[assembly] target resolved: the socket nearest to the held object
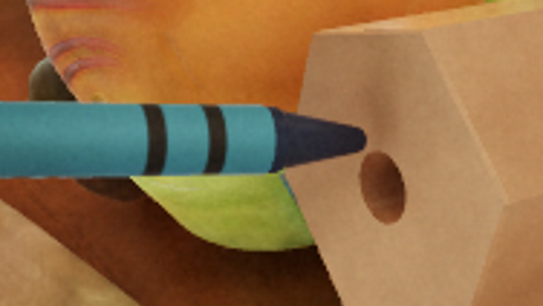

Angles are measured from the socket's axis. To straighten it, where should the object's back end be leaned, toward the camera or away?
It should be leaned toward the camera.
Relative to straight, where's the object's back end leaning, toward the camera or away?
It's leaning away from the camera.
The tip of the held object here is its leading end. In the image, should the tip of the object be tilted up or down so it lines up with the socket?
up
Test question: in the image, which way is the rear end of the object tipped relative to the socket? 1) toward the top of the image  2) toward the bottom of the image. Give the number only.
1
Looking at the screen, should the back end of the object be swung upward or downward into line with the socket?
downward
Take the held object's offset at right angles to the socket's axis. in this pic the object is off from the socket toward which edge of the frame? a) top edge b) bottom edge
a
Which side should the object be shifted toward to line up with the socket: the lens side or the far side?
the far side
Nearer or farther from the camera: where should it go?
farther
